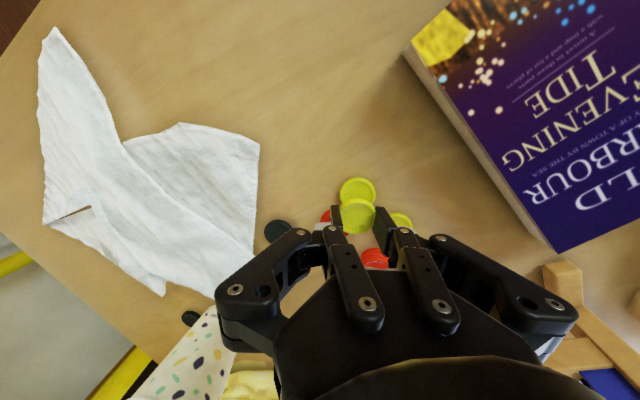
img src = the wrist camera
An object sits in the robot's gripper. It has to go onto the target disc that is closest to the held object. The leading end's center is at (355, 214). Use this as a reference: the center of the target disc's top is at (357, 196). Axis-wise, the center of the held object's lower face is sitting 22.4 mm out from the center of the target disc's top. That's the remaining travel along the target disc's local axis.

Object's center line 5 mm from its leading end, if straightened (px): (355, 217)
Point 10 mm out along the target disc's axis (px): (357, 200)

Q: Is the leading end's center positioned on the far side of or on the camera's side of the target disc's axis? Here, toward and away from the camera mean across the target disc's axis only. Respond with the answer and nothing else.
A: Far side

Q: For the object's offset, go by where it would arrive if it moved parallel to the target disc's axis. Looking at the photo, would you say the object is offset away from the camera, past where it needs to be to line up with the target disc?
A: Yes
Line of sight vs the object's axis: 35 deg
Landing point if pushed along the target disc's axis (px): (355, 202)
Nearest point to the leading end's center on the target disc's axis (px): (357, 207)

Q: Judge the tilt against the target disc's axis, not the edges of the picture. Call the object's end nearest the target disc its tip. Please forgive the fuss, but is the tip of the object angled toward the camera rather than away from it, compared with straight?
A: Yes
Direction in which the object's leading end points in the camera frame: [0.02, -0.51, 0.86]
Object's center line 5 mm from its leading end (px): (356, 218)
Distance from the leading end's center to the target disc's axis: 6.9 mm
